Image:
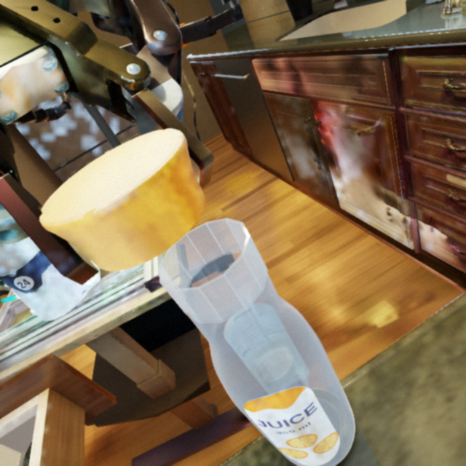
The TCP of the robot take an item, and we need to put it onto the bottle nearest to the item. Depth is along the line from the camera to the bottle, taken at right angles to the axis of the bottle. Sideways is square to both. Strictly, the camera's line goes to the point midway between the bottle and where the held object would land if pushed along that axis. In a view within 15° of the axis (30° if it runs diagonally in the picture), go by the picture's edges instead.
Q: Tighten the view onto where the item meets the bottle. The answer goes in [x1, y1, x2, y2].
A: [50, 140, 290, 380]
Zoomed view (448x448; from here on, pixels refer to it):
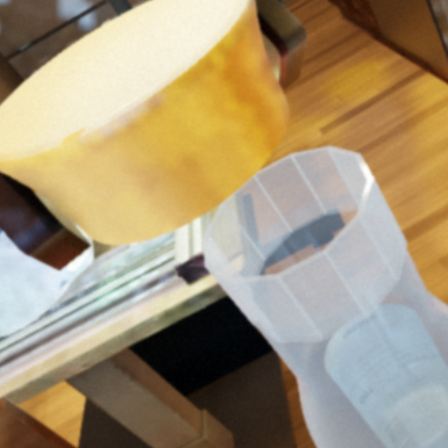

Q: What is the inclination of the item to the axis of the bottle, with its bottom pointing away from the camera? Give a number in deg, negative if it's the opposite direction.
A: 0

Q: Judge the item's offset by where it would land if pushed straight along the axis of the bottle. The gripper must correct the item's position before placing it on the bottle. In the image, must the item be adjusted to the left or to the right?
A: To the right

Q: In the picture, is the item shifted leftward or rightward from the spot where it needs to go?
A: It's shifted leftward.
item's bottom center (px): [186, 158]
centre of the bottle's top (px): [284, 207]
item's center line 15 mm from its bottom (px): [140, 96]
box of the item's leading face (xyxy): [84, 88, 290, 246]
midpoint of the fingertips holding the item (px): [194, 162]
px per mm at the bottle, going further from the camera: 2.6
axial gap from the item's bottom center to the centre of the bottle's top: 2.2 cm
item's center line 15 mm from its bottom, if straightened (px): [140, 96]
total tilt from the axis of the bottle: 0 deg
